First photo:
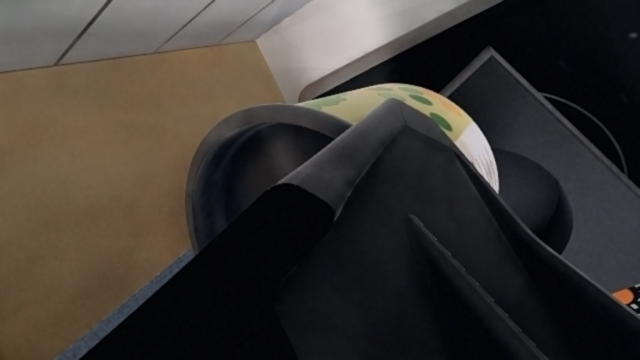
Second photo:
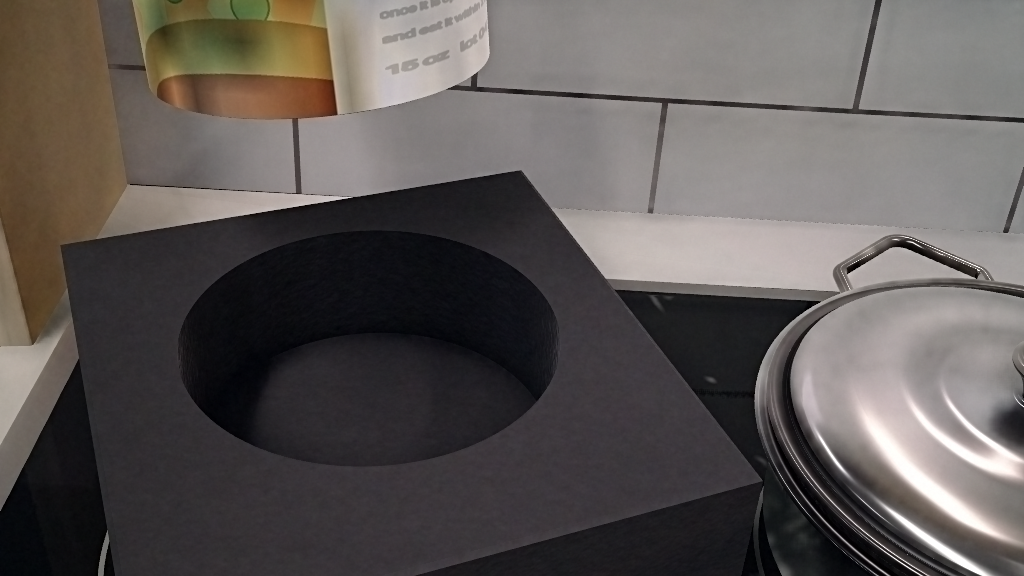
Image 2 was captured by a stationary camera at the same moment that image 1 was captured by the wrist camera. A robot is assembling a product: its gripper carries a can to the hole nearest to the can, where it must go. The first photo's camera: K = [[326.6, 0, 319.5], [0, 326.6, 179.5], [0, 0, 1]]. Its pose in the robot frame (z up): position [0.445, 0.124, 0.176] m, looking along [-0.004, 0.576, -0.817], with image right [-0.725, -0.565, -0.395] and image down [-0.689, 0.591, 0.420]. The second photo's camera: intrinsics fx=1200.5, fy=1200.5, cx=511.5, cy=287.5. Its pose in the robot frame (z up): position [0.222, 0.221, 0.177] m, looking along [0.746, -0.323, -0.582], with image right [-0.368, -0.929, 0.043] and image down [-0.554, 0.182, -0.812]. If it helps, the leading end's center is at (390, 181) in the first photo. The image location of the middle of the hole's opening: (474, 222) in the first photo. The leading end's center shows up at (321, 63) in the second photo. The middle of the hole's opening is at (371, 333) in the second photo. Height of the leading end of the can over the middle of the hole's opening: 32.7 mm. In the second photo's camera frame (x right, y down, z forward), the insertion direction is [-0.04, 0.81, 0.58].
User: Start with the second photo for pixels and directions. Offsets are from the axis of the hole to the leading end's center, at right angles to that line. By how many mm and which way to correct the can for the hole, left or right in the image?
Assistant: 6.9 mm right
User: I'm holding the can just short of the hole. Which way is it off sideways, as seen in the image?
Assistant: Left.
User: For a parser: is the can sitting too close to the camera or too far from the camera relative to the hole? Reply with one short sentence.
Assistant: It is too far from the camera.
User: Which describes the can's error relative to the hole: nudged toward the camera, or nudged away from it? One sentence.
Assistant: It's nudged away from the camera.
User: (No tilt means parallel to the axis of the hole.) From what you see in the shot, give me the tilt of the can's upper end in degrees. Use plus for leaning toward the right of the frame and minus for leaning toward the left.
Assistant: -4°
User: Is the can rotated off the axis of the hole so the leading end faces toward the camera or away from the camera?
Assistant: toward
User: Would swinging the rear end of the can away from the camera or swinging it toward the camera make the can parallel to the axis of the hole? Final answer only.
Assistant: toward
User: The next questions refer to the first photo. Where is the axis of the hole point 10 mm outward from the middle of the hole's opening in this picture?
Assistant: (474, 235)
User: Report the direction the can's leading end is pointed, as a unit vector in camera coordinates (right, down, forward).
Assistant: [0.53, -0.32, 0.79]
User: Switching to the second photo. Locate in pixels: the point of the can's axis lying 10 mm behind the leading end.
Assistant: (315, 10)
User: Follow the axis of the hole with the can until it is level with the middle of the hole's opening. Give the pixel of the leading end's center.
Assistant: (329, 210)
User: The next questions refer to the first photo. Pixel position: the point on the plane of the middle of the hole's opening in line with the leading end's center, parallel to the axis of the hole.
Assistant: (407, 148)
